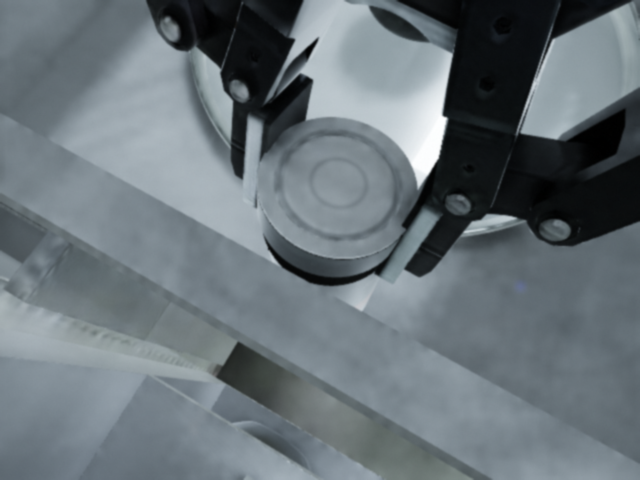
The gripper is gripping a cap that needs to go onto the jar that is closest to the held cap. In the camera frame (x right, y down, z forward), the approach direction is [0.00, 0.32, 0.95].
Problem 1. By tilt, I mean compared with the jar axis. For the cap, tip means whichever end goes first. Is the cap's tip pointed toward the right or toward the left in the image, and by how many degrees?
Toward the left, 6°
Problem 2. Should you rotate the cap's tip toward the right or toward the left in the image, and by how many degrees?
Toward the right, 6°
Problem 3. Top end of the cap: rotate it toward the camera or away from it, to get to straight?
Toward
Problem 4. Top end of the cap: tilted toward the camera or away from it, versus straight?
Away
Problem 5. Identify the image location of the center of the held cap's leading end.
(332, 207)
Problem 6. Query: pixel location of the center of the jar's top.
(330, 217)
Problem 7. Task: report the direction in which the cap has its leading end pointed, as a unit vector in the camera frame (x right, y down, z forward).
[-0.11, 0.41, 0.90]
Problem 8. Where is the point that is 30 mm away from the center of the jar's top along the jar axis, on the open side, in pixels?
(334, 170)
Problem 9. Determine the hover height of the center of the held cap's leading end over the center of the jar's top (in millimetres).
9
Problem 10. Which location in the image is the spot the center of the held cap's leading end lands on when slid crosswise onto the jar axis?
(331, 206)
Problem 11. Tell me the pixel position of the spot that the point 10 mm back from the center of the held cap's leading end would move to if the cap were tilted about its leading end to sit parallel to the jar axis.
(333, 191)
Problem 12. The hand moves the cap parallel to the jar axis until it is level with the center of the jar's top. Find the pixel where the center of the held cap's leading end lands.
(331, 218)
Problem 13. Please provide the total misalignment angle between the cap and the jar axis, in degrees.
9
